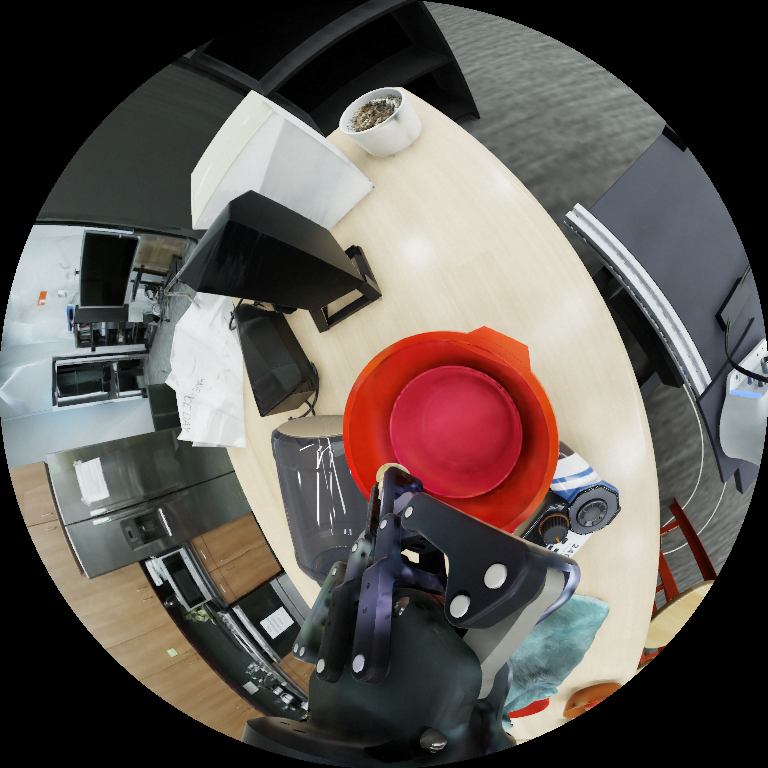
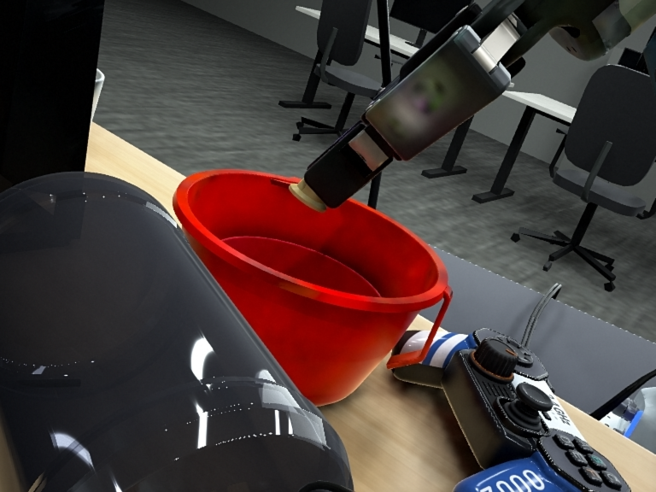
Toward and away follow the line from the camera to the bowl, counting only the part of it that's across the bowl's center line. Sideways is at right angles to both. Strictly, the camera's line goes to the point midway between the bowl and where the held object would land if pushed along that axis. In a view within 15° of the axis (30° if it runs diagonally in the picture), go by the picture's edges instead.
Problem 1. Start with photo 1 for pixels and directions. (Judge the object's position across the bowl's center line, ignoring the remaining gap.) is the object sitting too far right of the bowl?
no

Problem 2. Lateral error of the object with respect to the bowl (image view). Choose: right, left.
Left

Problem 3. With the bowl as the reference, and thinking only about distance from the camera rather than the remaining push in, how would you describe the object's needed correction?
Closer to the camera

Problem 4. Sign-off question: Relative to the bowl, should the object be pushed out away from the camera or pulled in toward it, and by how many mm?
In toward the camera, 23 mm

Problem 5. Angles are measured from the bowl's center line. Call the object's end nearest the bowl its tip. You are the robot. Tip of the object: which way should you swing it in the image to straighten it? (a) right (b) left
a

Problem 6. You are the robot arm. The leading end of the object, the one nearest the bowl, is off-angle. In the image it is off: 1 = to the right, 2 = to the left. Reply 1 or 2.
2

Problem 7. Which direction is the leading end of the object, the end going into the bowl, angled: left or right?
left
